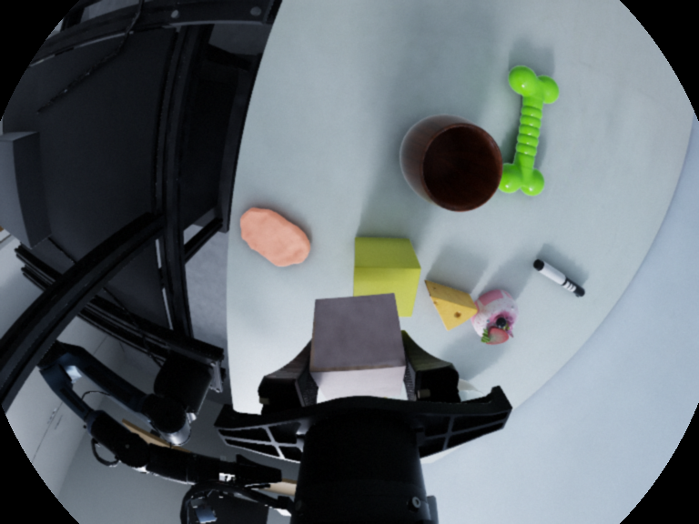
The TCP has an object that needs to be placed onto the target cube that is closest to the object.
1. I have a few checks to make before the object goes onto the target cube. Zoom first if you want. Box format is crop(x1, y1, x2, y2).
crop(210, 210, 450, 450)
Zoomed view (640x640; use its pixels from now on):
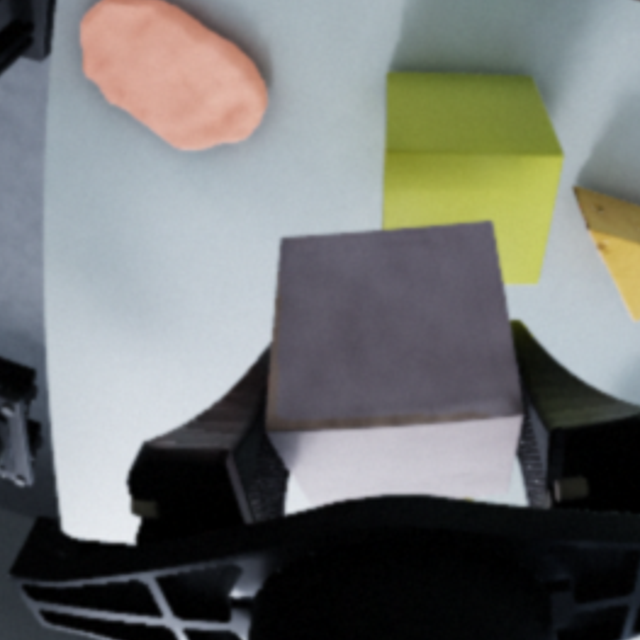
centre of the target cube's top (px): (468, 224)
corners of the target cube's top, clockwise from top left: (384, 149), (566, 153), (539, 286), (380, 285)
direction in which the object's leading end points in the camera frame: [-0.02, -0.67, 0.74]
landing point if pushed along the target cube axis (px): (393, 224)
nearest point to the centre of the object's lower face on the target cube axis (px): (478, 289)
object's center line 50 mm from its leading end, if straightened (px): (394, 420)
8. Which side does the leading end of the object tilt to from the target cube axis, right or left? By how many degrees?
left, 1 deg
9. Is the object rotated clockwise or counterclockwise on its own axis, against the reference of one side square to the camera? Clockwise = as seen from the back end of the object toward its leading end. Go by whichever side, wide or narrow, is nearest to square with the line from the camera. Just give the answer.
counterclockwise
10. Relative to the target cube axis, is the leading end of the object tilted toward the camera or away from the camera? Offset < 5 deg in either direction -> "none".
toward
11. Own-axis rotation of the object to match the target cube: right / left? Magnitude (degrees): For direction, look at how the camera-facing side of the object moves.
right, 7 deg
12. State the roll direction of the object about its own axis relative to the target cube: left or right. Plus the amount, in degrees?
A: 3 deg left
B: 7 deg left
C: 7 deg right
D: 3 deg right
B
